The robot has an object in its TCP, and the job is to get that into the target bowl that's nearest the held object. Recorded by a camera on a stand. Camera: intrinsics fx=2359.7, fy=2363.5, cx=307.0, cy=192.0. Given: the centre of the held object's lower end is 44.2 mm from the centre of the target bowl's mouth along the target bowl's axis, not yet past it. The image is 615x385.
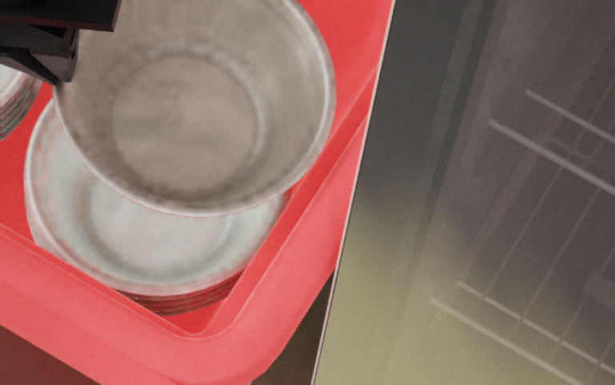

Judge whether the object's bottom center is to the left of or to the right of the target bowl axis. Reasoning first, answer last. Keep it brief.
Bottom at (182, 124), target bowl at (160, 169)
Gap along the axis ≈ 44.2 mm
Pushed straight in, it lands at (181, 157)
Its miss has a component of 20.6 px to the right
Scale that way ≈ 1.81 px/mm
Offset = 20.6 / 1.81 = 11.4 mm
Answer: right
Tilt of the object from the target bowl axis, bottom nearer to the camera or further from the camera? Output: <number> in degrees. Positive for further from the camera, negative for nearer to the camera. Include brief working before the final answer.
If it were straight, the object would be seen about 24° from end-on
It's seen about 24° from end-on
Its back end leans 24 - 24 = 0°
Answer: 0
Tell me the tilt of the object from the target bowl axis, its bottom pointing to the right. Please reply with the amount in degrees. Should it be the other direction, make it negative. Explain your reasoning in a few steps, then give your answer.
Bottom at (182, 124)
50 mm back along its center line: (194, 86)
If it were straight, that would be at (184, 84)
The difference has a component of 10.1 px to the right
At about 1.94 px/mm, that's 10.1 / 1.94 = 5.2 mm
Its back end leans asin(5.2 / 50) = 6° that way, so its bottom points to the left
Answer: -6
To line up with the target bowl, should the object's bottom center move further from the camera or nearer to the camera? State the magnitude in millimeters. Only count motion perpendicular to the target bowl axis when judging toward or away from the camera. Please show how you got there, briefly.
Bottom at (182, 124), target bowl at (160, 169)
Gap along the axis ≈ 44.2 mm
Pushed straight in, it lands at (181, 157)
Its miss has a component of 12.6 px further from the camera
Scale that way ≈ 1.66 px/mm
Offset = 12.6 / 1.66 = 7.6 mm
Answer: nearer, 7.6 mm
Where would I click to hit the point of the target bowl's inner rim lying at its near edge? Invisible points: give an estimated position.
(156, 285)
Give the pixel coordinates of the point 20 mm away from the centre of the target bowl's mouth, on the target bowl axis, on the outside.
(160, 154)
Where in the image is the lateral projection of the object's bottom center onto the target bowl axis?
(161, 136)
